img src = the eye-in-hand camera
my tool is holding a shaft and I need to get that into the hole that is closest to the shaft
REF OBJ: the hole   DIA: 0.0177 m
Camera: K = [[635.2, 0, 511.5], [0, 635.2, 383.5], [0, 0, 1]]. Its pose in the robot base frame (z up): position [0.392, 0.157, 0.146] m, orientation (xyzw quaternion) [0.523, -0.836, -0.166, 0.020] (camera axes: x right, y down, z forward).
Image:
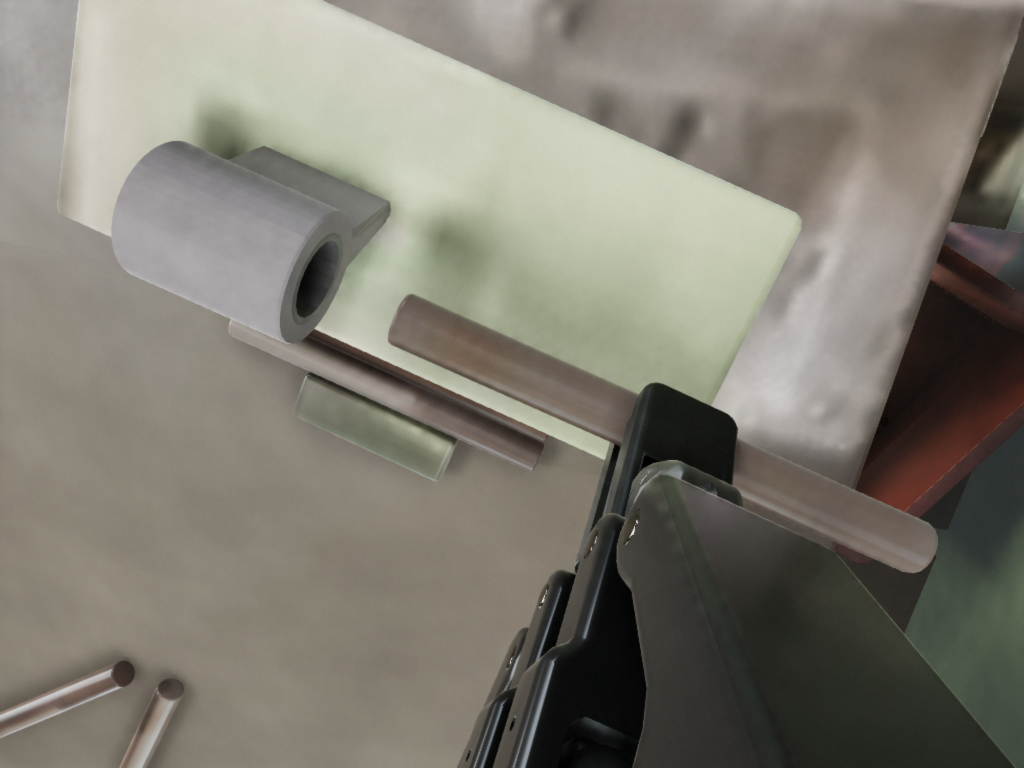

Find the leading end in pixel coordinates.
[398, 317]
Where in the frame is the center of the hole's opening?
[318, 279]
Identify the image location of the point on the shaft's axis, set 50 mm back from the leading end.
[607, 410]
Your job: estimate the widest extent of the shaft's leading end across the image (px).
56 px
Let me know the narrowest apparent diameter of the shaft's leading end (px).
11 px
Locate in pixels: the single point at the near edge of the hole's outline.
[303, 273]
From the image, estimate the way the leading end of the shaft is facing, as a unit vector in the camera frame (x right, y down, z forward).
[-0.91, -0.41, -0.02]
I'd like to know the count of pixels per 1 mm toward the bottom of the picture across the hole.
4.7
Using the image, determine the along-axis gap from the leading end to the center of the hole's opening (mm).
18.4 mm
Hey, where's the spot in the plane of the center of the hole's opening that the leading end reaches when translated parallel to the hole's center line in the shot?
[320, 282]
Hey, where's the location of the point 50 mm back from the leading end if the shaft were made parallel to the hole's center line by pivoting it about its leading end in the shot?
[608, 411]
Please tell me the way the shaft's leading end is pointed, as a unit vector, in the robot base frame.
[0.77, 0.64, 0.02]
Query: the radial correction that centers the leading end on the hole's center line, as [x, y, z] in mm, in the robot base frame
[0.7, -0.8, 1.9]
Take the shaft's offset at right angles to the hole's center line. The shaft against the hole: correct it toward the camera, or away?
toward the camera
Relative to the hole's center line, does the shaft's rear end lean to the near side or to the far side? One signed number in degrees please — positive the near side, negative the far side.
-1
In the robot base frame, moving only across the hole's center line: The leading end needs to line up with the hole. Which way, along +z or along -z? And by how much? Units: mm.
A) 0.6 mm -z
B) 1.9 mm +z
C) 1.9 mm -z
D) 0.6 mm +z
B
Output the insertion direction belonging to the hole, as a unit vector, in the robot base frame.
[0.77, 0.64, 0.00]
